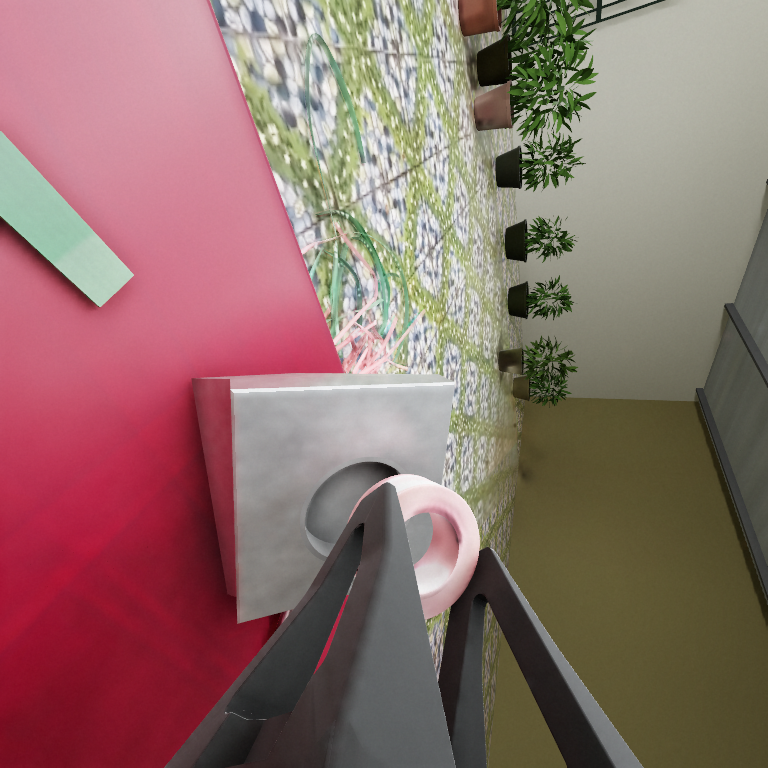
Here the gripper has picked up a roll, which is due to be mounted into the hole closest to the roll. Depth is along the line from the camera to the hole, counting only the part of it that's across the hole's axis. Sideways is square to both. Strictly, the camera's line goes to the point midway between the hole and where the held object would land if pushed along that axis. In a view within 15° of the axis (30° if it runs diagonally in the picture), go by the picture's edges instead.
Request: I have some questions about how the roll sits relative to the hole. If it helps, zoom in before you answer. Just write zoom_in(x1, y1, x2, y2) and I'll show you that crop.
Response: zoom_in(280, 390, 520, 630)
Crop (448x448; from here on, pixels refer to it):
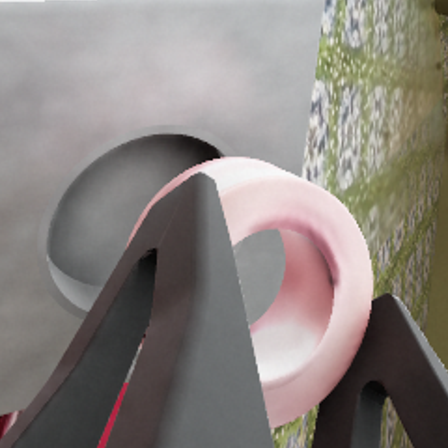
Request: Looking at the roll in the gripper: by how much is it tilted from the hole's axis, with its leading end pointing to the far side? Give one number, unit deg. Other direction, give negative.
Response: 15
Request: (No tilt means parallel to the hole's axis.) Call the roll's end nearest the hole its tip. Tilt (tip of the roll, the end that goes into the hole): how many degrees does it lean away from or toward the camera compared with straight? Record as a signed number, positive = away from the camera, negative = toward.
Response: 15°
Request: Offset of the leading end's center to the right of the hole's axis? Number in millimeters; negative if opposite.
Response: 9
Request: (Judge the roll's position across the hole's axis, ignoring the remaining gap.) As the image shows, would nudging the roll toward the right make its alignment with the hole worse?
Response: Yes
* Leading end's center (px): [227, 268]
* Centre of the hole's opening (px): [150, 228]
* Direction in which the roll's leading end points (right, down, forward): [-0.36, 0.03, 0.93]
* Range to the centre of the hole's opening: 16.4 cm
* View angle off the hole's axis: 39°
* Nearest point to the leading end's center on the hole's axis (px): [184, 288]
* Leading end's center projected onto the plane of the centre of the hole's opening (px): [188, 211]
